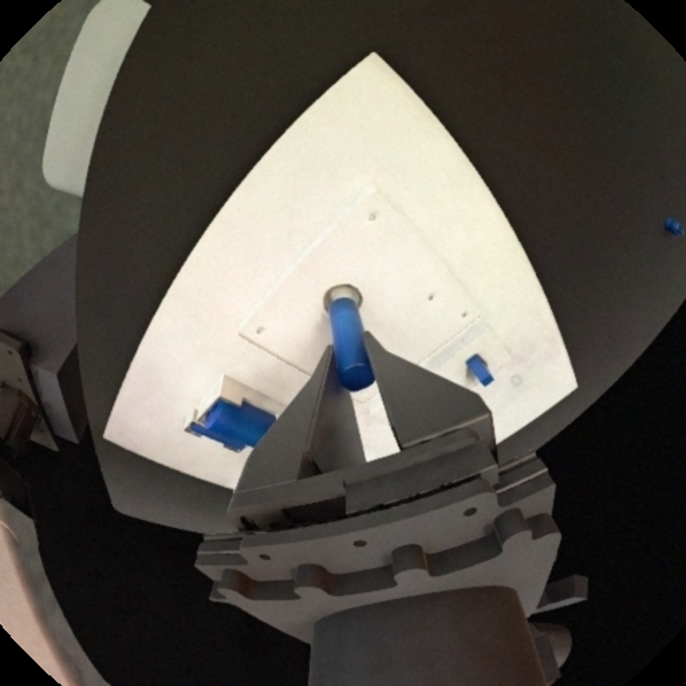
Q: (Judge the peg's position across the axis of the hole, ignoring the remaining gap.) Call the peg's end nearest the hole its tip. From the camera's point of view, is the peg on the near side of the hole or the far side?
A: The near side.
